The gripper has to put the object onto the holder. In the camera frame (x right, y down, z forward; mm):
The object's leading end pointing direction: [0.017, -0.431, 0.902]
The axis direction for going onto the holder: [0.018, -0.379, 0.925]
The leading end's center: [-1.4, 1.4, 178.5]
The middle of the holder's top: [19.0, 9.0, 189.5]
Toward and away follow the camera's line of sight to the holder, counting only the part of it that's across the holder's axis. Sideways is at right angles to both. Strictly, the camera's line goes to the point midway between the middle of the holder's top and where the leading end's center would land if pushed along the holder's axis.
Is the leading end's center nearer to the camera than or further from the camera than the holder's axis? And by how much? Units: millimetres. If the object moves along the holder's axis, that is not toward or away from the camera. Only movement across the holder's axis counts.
nearer, 12.7 mm

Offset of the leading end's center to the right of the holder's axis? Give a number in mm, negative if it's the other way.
-19.4

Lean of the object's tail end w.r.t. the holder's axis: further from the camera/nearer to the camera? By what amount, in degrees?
further, 3 deg

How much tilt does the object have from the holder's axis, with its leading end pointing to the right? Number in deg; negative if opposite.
0
